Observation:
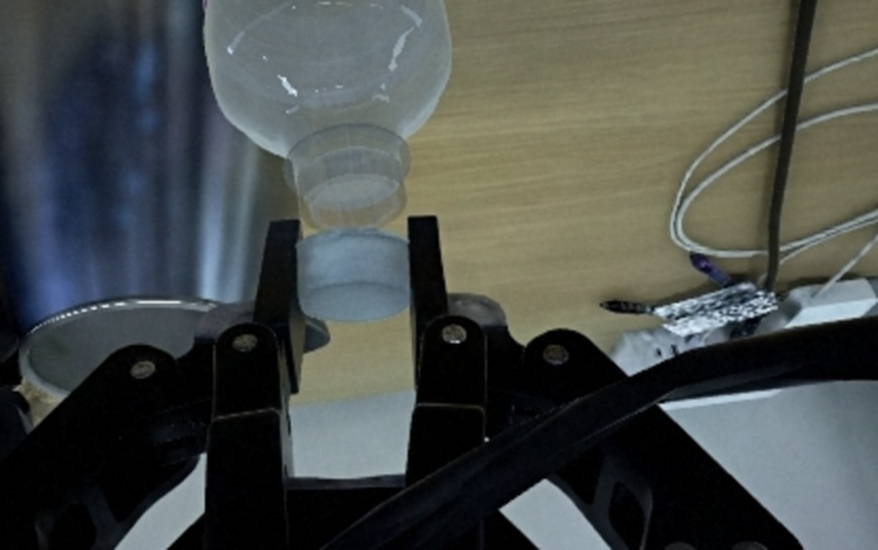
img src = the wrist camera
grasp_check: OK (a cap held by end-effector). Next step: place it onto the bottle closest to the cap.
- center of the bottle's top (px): (354, 206)
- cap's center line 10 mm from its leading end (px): (354, 295)
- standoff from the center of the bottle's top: 11.4 mm
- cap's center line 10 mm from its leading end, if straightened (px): (359, 293)
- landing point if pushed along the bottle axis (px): (347, 213)
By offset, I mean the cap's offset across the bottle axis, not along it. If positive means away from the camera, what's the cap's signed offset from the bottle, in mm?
+2.2 mm
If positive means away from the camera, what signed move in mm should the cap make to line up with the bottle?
-2.2 mm
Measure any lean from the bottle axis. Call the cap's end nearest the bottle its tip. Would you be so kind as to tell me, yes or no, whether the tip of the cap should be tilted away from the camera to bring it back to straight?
Yes
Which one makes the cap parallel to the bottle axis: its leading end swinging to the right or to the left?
left
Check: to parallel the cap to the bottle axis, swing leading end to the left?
yes
